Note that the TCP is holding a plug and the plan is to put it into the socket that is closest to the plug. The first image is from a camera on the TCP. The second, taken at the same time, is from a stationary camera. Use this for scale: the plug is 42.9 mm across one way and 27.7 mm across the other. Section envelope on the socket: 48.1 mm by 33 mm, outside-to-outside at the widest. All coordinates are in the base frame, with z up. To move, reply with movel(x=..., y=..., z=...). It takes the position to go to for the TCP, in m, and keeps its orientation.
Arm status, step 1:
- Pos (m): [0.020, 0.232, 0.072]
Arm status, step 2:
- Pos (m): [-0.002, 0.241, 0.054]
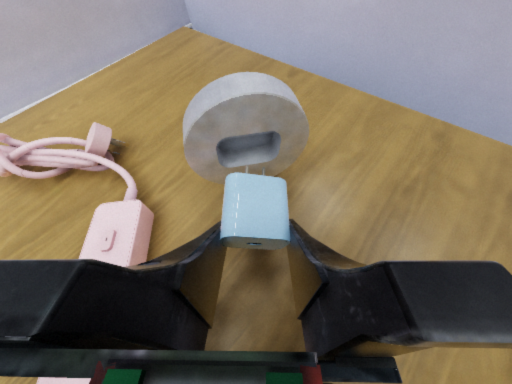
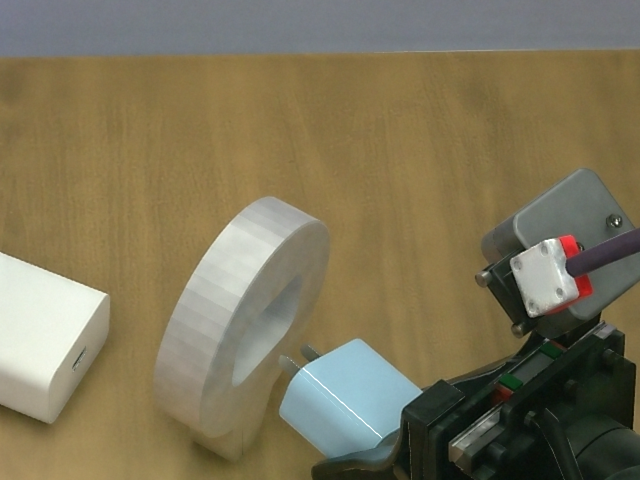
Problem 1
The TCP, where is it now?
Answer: [-0.002, 0.241, 0.054]

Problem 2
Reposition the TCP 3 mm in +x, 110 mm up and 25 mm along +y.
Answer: movel(x=0.001, y=0.266, z=0.164)

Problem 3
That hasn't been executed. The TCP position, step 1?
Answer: [0.020, 0.232, 0.072]
